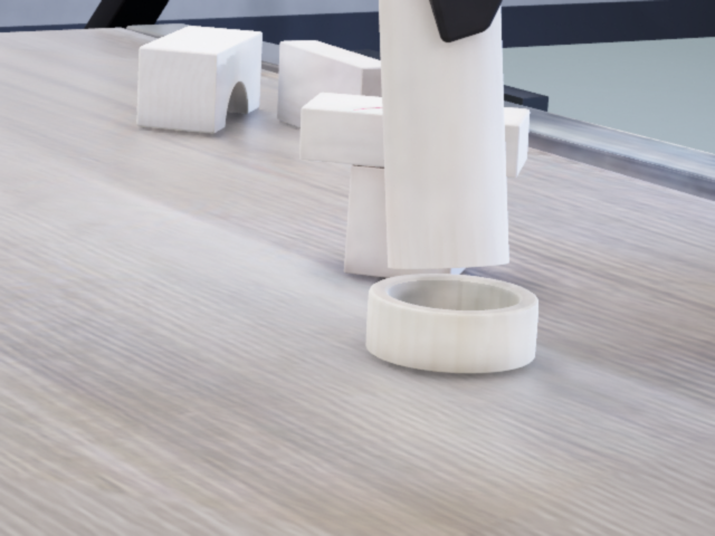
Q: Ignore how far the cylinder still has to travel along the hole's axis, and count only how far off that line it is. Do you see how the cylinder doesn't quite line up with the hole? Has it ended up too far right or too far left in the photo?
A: It's ended up too far left.
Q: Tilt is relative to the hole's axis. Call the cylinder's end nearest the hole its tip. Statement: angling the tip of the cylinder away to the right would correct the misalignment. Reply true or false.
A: false
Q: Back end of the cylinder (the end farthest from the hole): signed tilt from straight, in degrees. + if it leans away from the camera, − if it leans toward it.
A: 10.2°
